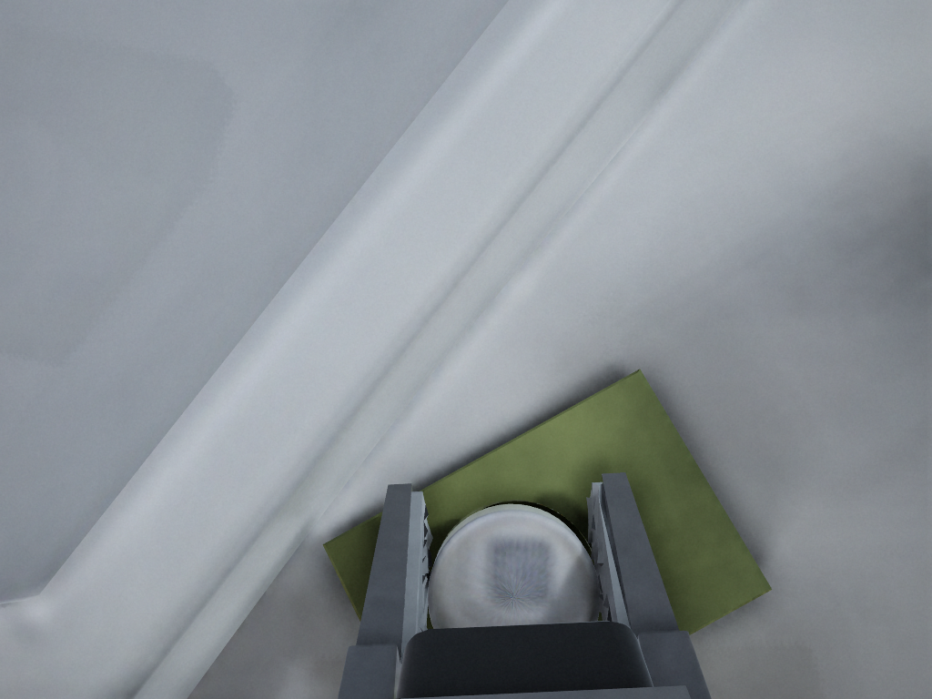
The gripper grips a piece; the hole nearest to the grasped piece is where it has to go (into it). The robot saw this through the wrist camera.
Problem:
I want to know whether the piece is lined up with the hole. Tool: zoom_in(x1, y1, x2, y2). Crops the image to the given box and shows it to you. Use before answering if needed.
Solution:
zoom_in(320, 349, 670, 699)
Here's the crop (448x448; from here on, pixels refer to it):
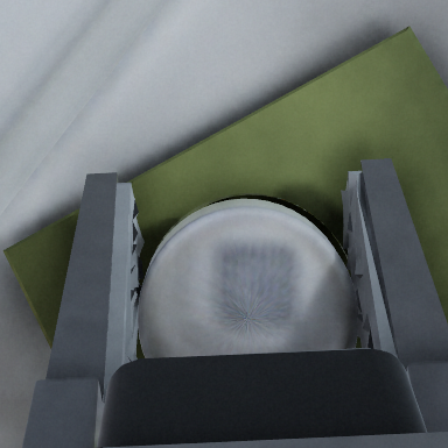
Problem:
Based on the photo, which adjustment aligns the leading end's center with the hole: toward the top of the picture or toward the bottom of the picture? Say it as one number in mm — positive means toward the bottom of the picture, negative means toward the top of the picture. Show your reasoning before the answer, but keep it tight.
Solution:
Leading end at (246, 303), hole at (249, 302)
Gap along the axis ≈ 7.1 mm
Pushed straight in, it lands at (248, 300)
Its miss has a component of 1.8 px toward the top of the picture
Scale that way ≈ 6.73 px/mm
Offset = 1.8 / 6.73 = 0.3 mm
Final answer: 0.3
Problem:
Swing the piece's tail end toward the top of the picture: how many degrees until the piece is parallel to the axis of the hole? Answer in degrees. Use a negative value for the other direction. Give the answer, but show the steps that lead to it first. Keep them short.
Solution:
Leading end at (246, 303)
10 mm back along its center line: (247, 314)
If it were straight, that would be at (242, 307)
The difference has a component of 6.3 px toward the bottom of the picture
At about 7.44 px/mm, that's 6.3 / 7.44 = 0.8 mm
Its tail end leans asin(0.8 / 10) = 5° that way, so its leading end points toward the top of the picture
Final answer: 5
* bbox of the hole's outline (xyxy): [143, 193, 358, 414]
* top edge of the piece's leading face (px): (245, 198)
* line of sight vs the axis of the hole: 5°
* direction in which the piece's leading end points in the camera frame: [0.03, 0.11, 0.99]
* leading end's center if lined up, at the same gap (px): (247, 305)
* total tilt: 6°
